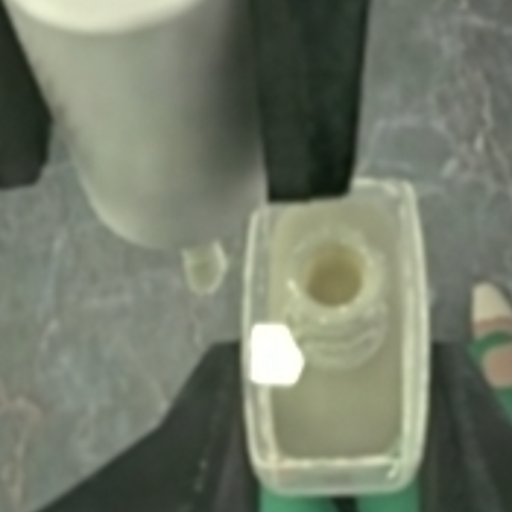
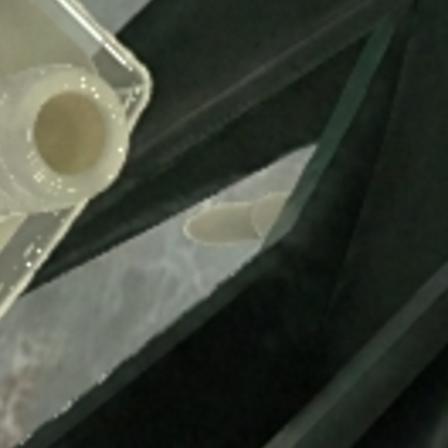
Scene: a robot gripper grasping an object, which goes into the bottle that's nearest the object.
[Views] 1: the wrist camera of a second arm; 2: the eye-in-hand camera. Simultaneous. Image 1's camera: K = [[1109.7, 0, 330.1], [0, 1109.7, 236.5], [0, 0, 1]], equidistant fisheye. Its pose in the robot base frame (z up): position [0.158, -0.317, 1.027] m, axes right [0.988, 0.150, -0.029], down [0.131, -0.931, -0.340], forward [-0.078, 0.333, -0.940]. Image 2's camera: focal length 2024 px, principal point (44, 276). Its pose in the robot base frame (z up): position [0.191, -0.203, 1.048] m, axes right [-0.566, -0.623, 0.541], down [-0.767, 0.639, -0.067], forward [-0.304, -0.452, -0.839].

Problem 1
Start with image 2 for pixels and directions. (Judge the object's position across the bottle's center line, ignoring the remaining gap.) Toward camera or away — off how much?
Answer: 9.0 mm away from the camera.
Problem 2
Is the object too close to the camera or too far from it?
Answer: Too far
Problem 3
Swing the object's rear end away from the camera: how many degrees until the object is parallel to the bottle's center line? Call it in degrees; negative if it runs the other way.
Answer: 4
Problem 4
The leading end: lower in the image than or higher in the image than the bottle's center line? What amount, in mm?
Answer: 9.2 mm lower
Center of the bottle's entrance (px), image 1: (333, 274)
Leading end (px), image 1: (209, 282)
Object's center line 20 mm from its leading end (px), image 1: (187, 200)
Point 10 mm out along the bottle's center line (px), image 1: (331, 241)
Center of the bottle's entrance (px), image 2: (73, 133)
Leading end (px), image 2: (196, 228)
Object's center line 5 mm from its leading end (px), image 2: (231, 223)
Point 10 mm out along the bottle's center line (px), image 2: (148, 116)
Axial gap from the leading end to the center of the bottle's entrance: 1.5 mm
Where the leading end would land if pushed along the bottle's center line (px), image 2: (184, 229)
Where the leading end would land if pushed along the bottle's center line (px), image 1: (211, 287)
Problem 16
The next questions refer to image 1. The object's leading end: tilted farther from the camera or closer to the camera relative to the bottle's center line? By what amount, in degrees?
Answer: 3° closer
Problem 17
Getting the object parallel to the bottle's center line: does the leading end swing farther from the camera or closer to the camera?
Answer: Farther
